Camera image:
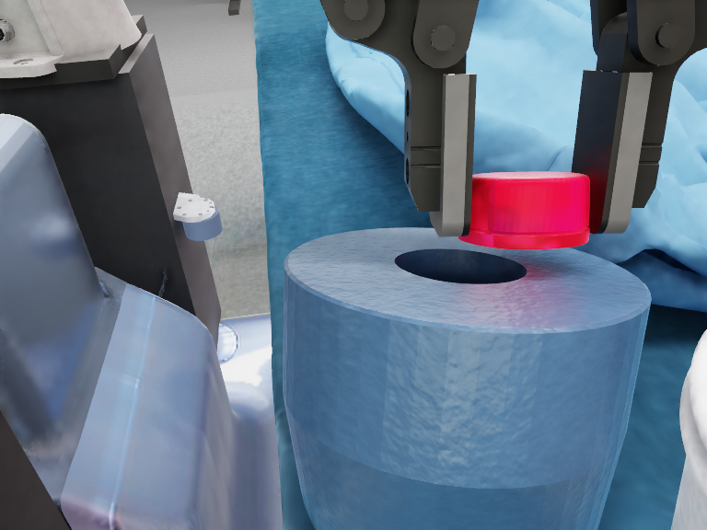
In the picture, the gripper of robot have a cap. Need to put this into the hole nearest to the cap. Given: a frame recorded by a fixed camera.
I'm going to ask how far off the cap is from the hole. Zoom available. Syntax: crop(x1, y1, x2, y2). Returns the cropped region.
crop(287, 20, 707, 440)
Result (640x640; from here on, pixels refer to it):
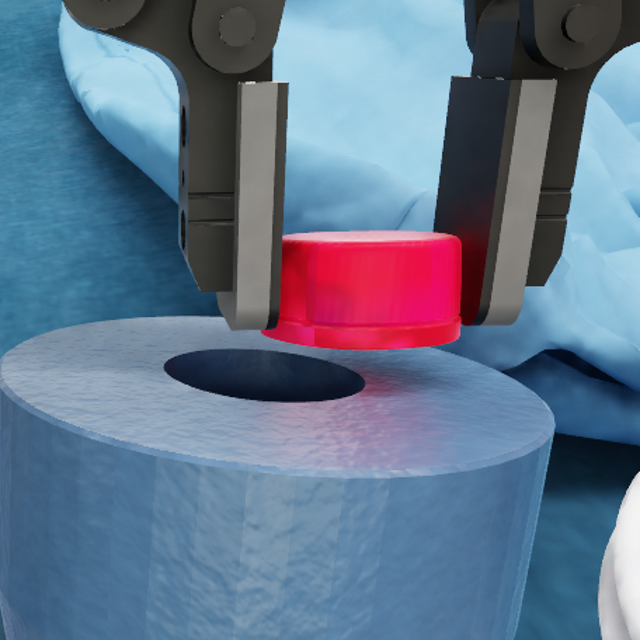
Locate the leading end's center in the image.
(357, 334)
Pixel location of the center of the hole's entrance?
(263, 372)
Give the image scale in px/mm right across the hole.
6.1
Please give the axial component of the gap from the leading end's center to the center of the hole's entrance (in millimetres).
6.9 mm
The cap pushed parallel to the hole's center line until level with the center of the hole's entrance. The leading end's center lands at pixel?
(352, 374)
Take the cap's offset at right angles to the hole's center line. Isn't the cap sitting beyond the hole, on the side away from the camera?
Yes
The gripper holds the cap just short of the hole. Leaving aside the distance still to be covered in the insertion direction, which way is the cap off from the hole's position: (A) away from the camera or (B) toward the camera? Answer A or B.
A
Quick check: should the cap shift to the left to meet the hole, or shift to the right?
It should shift to the left.
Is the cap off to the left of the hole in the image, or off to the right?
It's off to the right.
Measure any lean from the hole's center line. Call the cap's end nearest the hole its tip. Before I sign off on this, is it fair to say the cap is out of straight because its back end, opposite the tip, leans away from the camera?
Yes
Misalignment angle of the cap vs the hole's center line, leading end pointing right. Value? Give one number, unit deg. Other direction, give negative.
4
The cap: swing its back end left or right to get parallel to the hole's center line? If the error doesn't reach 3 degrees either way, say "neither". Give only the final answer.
right
